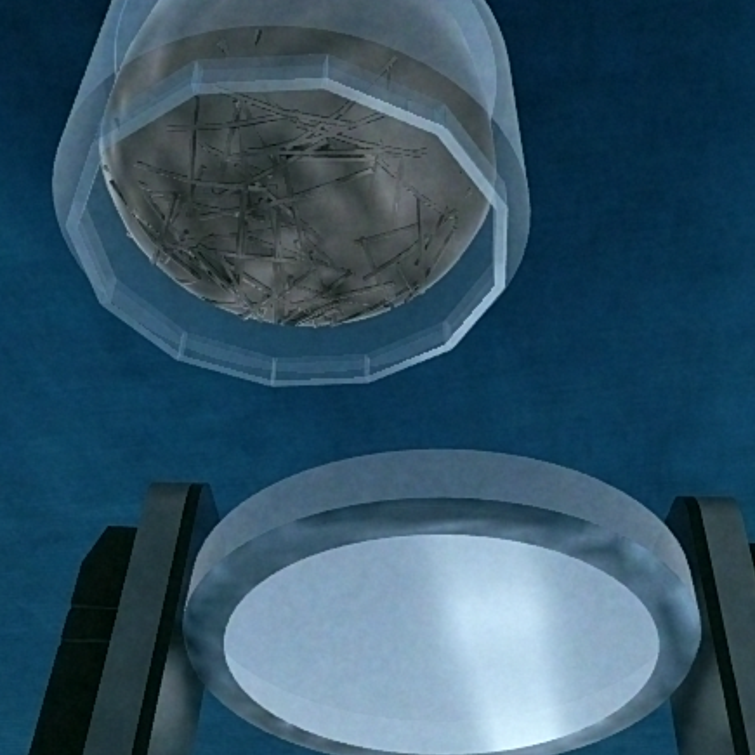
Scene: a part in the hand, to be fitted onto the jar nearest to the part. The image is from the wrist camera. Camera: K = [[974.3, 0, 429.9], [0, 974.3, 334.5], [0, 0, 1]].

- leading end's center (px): [440, 608]
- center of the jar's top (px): [294, 258]
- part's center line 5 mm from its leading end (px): [440, 645]
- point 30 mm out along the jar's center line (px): [275, 460]
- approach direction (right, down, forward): [-0.02, -0.77, 0.64]
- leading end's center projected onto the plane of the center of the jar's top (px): [433, 384]

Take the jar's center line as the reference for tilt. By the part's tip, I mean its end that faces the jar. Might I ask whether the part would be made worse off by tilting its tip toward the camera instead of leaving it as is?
No

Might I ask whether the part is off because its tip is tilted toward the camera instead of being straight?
No

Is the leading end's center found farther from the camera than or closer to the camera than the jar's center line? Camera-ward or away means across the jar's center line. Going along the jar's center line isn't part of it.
farther

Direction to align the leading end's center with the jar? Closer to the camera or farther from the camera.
closer

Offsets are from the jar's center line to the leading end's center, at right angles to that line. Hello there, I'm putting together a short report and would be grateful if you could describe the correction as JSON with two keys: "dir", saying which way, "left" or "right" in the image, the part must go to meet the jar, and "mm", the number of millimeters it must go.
{"dir": "left", "mm": 19.4}

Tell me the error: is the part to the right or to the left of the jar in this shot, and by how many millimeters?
To the right, 19.4 millimeters

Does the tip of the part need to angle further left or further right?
Further left

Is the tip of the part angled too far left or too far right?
Too far right
